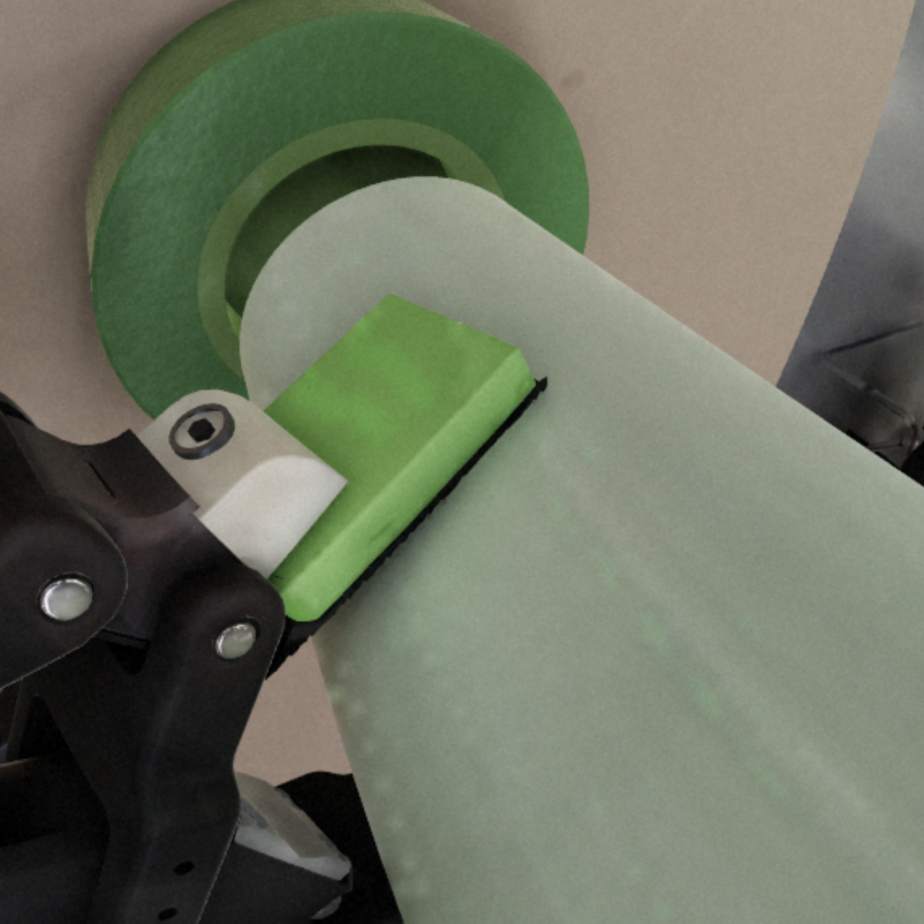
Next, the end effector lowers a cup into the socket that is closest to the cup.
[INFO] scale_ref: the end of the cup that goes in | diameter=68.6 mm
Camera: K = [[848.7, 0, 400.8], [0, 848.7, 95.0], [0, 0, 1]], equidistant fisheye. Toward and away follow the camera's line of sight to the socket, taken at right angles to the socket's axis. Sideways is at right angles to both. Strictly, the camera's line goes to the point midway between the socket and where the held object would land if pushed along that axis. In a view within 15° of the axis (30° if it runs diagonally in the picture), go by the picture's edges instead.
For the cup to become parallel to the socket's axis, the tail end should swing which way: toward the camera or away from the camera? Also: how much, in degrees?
away, 1°
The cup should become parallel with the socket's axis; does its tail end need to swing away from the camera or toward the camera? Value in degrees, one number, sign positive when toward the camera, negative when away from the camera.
-1
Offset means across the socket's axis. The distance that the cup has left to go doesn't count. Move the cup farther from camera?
Yes
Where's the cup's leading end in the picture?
(396, 320)
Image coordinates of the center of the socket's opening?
(362, 275)
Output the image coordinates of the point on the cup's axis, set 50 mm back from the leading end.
(506, 477)
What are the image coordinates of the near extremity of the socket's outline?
(294, 171)
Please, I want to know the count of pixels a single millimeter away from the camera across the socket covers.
3.2
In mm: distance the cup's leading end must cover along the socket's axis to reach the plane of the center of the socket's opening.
38.2 mm
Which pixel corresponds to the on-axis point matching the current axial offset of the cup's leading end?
(420, 360)
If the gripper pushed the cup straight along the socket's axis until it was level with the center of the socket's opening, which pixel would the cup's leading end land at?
(340, 237)
